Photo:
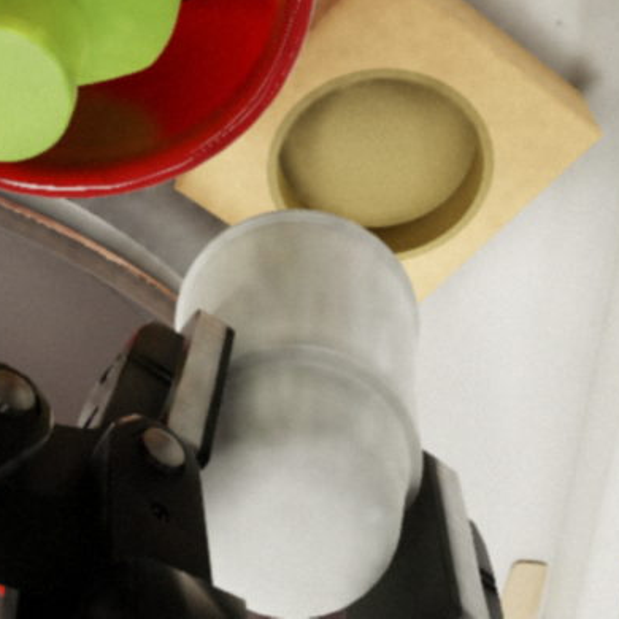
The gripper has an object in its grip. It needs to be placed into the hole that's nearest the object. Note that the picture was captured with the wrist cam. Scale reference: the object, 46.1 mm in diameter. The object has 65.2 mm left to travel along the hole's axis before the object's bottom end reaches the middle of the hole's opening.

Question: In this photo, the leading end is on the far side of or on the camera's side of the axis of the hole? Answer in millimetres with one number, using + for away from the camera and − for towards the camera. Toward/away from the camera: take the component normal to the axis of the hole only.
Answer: -7
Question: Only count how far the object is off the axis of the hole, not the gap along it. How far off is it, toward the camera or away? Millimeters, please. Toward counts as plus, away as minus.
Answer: +7 mm
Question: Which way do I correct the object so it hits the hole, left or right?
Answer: right
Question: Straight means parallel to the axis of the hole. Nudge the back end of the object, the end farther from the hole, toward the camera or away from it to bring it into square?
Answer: Away from it
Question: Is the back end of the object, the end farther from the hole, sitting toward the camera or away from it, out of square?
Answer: Toward the camera
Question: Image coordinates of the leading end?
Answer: (296, 322)
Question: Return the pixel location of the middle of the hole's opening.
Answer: (379, 170)
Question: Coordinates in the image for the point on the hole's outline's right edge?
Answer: (484, 162)
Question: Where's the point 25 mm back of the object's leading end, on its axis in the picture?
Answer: (294, 382)
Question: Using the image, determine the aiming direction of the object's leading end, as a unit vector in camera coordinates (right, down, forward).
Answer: [0.07, -0.26, 0.96]
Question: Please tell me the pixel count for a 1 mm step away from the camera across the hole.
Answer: 3.5
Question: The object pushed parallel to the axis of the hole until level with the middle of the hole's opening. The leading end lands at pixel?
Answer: (294, 153)
